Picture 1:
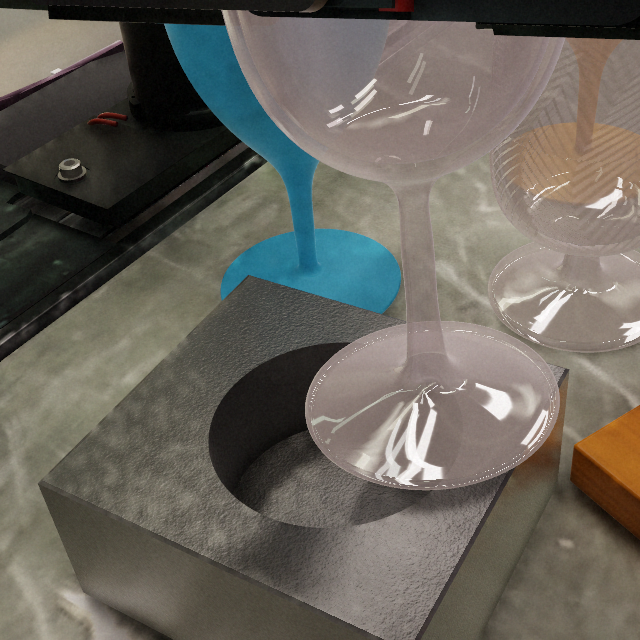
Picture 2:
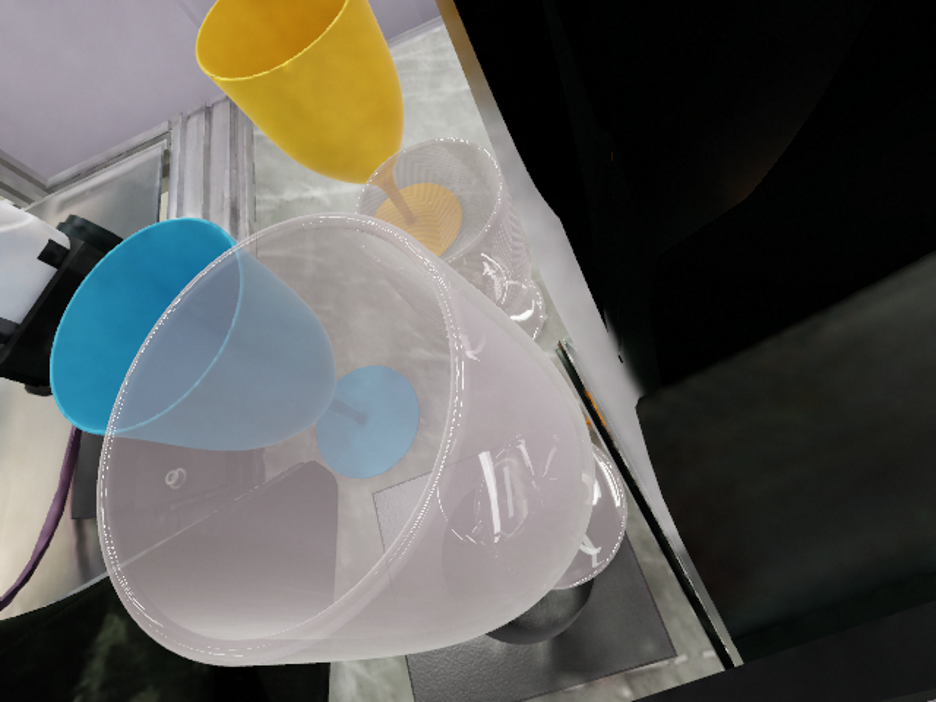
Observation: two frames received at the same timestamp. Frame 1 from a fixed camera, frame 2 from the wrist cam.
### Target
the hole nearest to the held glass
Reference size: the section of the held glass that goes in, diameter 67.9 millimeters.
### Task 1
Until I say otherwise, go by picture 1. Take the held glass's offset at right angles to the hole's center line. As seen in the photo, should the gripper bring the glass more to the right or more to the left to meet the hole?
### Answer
It should bring it more to the left.

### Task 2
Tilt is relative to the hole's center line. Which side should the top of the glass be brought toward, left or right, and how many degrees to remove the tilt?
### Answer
Right, 2°

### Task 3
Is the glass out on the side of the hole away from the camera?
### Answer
Yes

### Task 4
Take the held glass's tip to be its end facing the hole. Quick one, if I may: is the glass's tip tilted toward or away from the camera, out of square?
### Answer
Toward

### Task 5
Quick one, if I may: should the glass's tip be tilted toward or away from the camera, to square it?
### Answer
Away

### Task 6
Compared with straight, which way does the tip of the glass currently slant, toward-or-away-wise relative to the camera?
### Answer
Toward the camera
